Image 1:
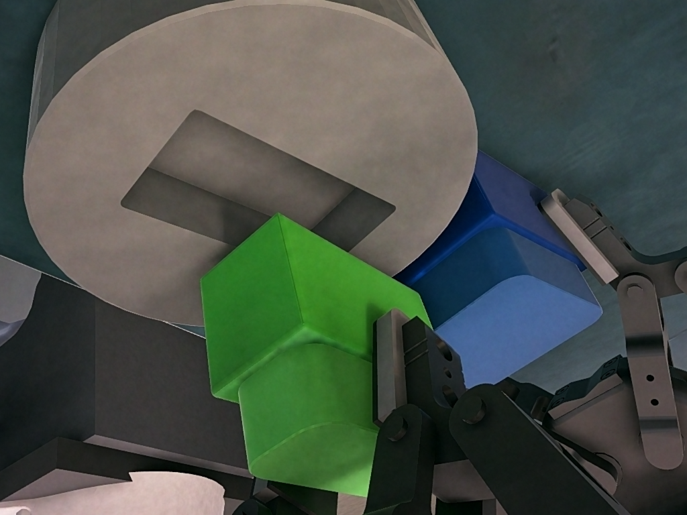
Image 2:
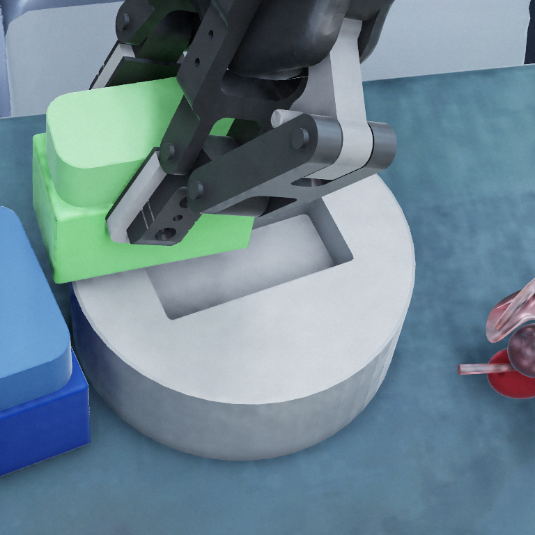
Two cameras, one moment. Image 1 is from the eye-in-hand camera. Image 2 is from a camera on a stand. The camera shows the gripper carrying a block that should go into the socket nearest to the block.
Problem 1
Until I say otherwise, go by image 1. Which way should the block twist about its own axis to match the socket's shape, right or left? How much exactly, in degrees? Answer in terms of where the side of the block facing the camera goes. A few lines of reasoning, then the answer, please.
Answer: Across its leading end, its midline runs from [280, 315] to [357, 256]
Matched to the socket, that would run from [285, 316] to [353, 253]
So it's rolled about 7° right
Answer: 7° left
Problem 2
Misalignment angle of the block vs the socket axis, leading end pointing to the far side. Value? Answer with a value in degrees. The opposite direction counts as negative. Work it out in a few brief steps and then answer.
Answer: If it were straight, the block would be seen about 56° from end-on
It's seen about 53° from end-on
Its back end leans 56 - 53 = 3° to the near side, so its leading end points to the far side
Answer: 3
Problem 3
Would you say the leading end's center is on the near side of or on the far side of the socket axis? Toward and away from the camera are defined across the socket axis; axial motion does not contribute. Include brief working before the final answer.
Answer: Image 1: leading end at [317, 286], socket at [269, 206]
Image 2: leading end at [140, 226], socket at [243, 248]
Let g be the gap along the axis, d the offset away from image 1's camera, and s the offset to the right in image 1
s ≈ 7.8 mm
In image 1 it looks 26.4 mm out along the axis: 0.74 g + 0.68 d - 0.02 s = 26.4
In image 2 it looks -34.1 mm across the axis (right is positive): -0.97 d - 0.23 s = -34.1
Solving: g = 5.3 mm, d = 33.3 mm
Answer: far side
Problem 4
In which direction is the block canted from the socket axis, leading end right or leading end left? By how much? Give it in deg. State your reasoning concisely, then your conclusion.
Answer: Leading end at [317, 286]
50 mm back along its center line: [358, 441]
If it were straight, that would be at [359, 444]
The difference has a component of 0.3 px left
At about 3.99 px/mm, that's 0.3 / 3.99 = 0.1 mm
Its back end leans asin(0.1 / 50) = 0° that way
Answer: 0°
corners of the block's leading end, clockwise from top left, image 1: [196, 279], [277, 209], [420, 292], [347, 343]
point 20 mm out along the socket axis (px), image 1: [282, 266]
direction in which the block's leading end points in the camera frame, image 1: [-0.23, -0.74, 0.63]
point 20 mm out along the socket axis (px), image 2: [247, 213]
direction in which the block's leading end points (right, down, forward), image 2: [-0.13, 0.53, 0.84]
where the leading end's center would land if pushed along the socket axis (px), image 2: [140, 235]
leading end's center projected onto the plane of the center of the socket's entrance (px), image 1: [314, 272]
